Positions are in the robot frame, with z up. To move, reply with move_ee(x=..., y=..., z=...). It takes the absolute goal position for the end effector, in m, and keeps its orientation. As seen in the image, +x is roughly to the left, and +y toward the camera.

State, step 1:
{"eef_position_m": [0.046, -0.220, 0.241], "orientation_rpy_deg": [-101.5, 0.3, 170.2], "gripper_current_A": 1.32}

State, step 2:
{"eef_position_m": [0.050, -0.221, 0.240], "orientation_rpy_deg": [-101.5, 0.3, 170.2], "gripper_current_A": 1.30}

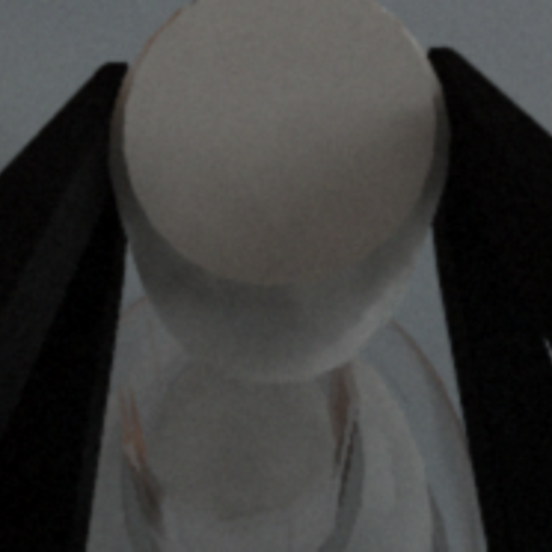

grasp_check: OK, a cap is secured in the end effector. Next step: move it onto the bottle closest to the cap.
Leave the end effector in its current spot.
move_ee(x=0.050, y=-0.221, z=0.240)

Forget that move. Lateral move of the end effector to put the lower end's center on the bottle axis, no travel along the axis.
move_ee(x=0.057, y=-0.211, z=0.240)

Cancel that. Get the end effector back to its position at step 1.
move_ee(x=0.046, y=-0.220, z=0.241)
